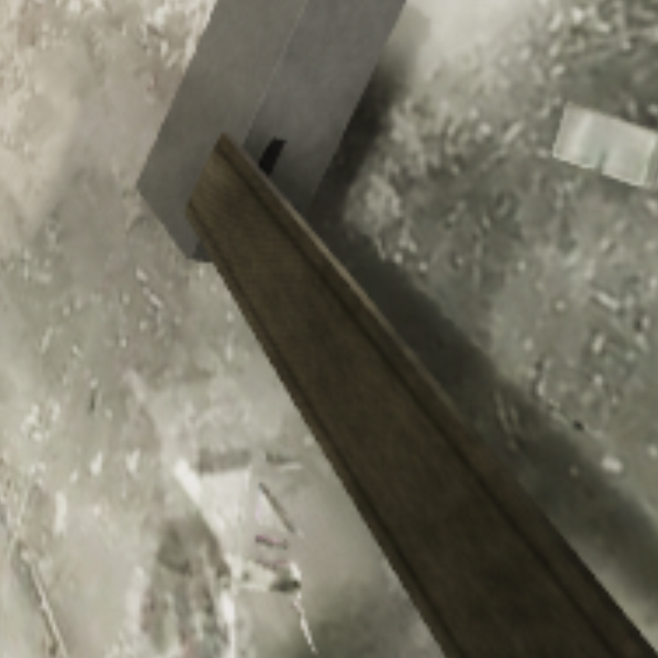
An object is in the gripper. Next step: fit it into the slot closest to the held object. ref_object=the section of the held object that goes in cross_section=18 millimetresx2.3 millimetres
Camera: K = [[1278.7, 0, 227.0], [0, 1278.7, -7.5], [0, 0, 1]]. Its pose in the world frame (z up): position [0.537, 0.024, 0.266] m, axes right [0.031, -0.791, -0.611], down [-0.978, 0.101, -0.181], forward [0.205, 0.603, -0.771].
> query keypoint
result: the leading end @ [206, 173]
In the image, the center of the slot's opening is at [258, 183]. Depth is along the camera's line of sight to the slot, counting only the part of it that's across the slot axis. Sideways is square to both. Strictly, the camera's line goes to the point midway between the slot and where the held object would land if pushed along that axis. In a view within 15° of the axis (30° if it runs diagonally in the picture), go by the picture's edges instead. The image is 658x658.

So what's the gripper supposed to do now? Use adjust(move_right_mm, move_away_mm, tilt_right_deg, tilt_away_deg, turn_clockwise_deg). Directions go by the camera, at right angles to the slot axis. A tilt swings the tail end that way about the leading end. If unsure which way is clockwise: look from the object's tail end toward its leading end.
adjust(6.0, 11.7, 3, 1, 0)

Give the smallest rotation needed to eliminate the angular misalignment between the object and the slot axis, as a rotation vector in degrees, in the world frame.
[2, 0, 2]

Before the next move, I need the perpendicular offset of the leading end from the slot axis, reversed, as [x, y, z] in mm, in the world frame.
[-2.1, -3.7, -12.4]

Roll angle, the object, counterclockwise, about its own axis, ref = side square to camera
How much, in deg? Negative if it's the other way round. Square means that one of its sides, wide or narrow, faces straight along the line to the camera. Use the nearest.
35

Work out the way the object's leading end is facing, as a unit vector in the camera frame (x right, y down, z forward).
[-0.36, -0.39, 0.85]

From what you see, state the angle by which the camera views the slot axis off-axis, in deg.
40 degrees

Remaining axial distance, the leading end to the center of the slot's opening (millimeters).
2.4 mm
